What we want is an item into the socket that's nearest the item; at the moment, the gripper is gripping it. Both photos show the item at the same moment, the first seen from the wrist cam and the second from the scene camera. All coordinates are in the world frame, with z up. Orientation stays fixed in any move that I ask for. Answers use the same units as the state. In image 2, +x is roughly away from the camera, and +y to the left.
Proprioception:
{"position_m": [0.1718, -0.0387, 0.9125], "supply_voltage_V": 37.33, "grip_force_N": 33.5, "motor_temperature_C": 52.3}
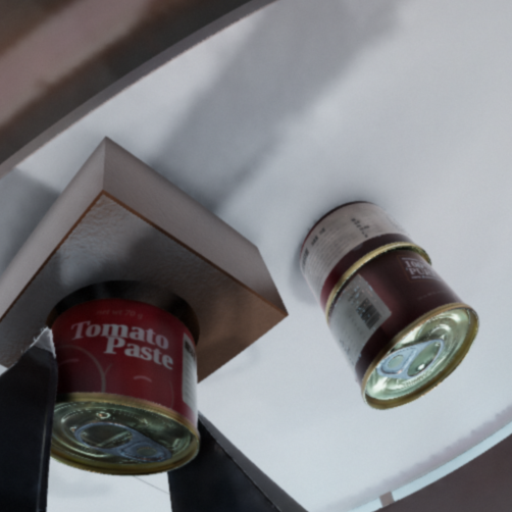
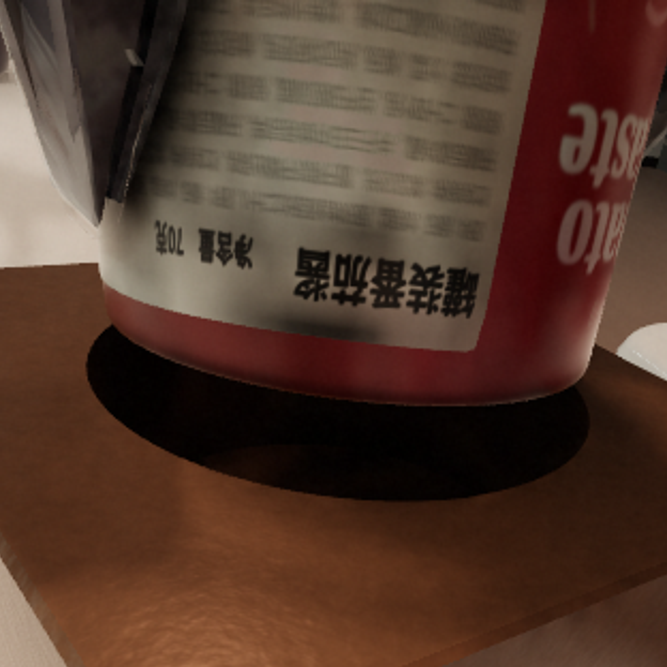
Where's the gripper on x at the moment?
0.1718 m
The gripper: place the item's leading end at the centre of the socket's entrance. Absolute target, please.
[0.1717, -0.0385, 0.9085]
